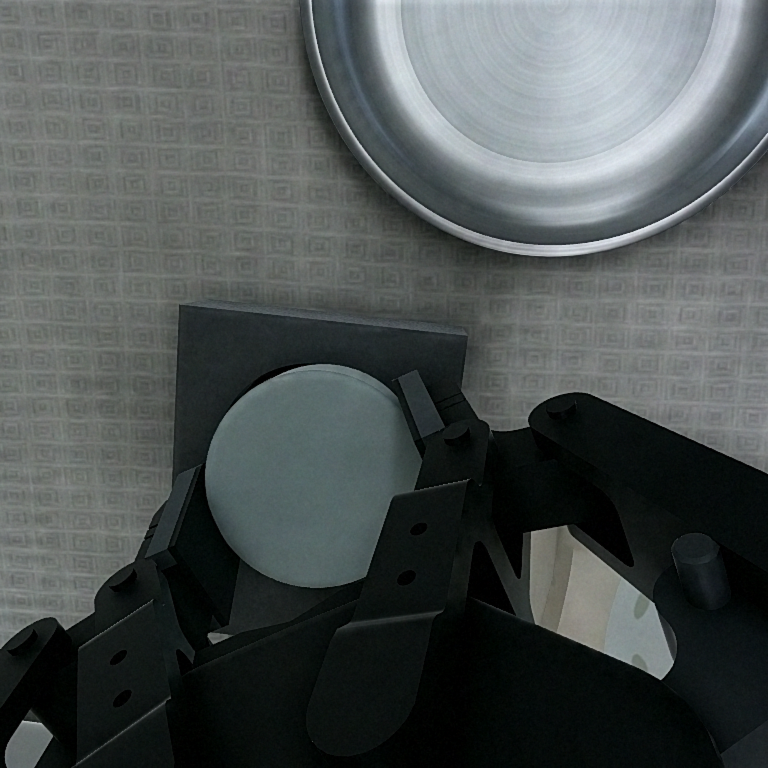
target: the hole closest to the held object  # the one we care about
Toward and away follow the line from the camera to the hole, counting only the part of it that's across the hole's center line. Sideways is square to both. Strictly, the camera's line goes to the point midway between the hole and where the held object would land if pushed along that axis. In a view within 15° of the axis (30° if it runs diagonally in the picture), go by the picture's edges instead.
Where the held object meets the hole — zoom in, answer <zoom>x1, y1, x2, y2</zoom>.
<zoom>140, 270, 520, 650</zoom>
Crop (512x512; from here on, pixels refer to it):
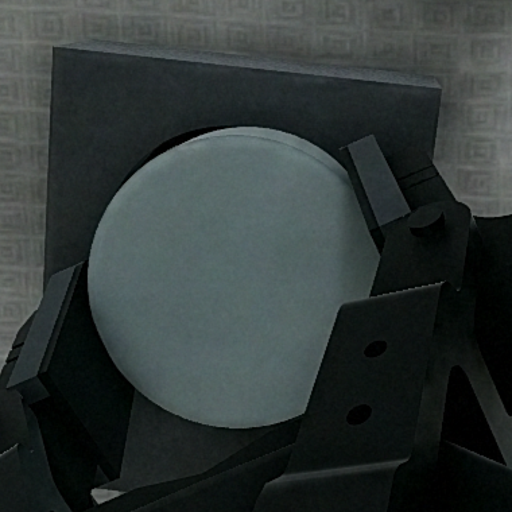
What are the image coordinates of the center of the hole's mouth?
(230, 252)
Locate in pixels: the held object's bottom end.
(248, 257)
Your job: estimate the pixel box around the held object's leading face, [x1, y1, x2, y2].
[118, 126, 379, 383]
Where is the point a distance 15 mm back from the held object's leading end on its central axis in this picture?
(240, 275)
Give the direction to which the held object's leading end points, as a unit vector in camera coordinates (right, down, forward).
[0.01, -0.10, 1.00]
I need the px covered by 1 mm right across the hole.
4.8
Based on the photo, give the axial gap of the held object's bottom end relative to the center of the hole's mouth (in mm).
9.0
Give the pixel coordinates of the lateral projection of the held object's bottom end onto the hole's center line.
(223, 266)
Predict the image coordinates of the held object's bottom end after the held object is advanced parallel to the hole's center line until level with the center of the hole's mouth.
(255, 244)
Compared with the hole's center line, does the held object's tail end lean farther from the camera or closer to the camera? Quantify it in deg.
5.9° closer
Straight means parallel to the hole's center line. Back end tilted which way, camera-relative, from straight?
Toward the camera.
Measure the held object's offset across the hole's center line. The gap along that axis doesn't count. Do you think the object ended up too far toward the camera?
Yes
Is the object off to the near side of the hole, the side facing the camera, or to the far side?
near
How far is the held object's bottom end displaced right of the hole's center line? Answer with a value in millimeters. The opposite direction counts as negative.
3.7
